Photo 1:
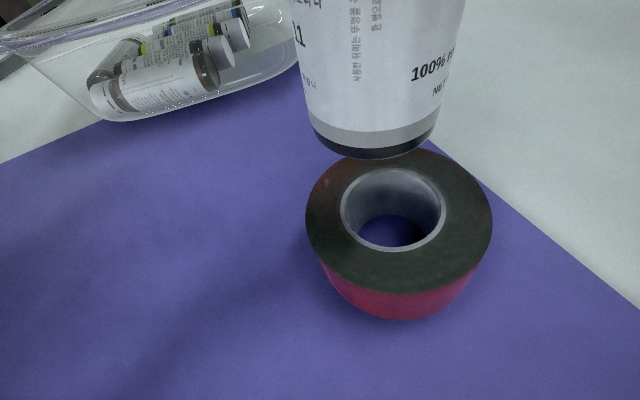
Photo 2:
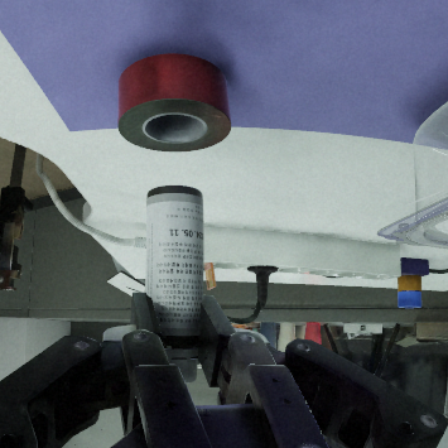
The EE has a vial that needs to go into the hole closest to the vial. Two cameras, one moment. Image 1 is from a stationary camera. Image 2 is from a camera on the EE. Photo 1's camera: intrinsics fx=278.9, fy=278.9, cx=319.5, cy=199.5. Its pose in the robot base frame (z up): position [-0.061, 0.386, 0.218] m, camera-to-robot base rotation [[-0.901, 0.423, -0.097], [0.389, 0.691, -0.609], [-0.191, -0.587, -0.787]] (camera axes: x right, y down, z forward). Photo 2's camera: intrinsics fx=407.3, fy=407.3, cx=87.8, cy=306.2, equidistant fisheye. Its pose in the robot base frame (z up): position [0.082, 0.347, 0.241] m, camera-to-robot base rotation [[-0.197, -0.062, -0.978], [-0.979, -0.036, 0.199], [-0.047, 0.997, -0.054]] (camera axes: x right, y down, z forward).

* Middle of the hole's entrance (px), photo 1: (390, 205)
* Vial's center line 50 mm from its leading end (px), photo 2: (173, 311)
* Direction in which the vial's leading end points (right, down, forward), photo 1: [0.13, 0.62, 0.77]
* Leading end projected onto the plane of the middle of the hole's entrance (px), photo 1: (376, 213)
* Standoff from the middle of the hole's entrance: 33 mm
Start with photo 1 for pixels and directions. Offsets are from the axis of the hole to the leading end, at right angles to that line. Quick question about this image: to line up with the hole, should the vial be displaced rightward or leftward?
It should be displaced rightward.
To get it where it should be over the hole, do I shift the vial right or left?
right
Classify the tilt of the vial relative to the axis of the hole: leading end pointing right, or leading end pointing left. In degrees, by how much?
Left, 3.1°
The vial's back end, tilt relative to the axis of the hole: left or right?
Right
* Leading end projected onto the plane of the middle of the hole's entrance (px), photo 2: (173, 124)
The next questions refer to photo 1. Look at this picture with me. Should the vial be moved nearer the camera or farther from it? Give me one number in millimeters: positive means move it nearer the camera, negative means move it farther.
-3 mm
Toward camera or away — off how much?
3 mm toward the camera.
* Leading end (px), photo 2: (174, 192)
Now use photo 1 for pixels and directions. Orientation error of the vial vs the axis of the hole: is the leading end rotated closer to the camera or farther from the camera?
Closer
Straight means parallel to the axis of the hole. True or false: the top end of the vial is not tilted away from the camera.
False
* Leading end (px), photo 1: (371, 122)
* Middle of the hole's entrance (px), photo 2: (174, 129)
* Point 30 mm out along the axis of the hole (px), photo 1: (391, 122)
